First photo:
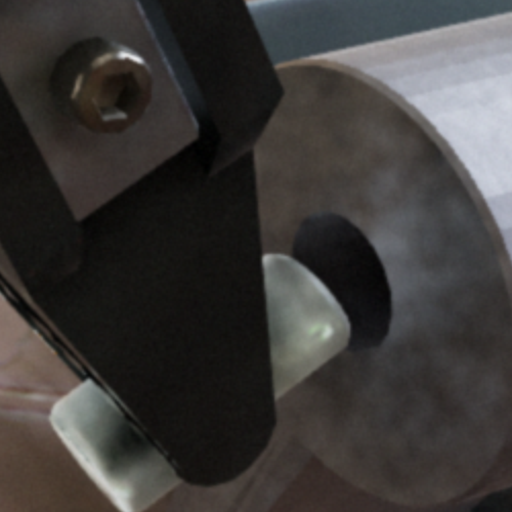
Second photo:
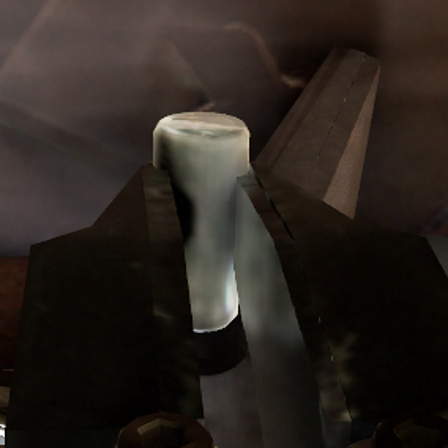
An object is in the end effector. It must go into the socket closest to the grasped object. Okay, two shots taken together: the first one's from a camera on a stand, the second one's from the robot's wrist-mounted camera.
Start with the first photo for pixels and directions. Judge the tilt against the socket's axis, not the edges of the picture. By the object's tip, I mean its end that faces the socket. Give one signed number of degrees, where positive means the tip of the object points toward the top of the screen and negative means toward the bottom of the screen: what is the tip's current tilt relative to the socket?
22

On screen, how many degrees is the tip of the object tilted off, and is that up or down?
22°, up

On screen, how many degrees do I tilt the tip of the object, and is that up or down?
22°, down

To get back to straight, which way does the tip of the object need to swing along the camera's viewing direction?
Away from the camera

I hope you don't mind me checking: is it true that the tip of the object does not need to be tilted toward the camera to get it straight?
Yes

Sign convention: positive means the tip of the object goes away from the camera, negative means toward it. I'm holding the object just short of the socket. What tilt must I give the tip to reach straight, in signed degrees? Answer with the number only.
17
